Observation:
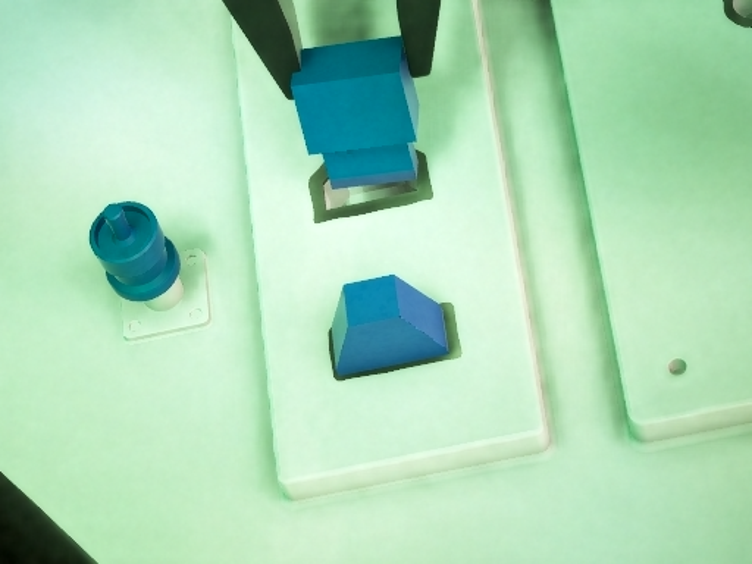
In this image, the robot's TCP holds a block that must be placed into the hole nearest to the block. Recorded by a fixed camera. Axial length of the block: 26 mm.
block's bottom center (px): (375, 172)
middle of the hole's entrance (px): (369, 179)
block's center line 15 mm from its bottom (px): (359, 109)
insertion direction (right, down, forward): [0.20, 0.50, 0.84]
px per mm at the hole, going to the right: 5.1
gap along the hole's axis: 2 mm
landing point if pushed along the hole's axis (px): (377, 178)

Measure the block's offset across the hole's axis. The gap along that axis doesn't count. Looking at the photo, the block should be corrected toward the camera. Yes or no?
No

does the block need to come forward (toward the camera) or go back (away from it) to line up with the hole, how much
back, 1 mm

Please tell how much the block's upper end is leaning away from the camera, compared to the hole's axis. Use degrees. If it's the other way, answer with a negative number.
20

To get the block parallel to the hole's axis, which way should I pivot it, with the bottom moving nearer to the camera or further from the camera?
further
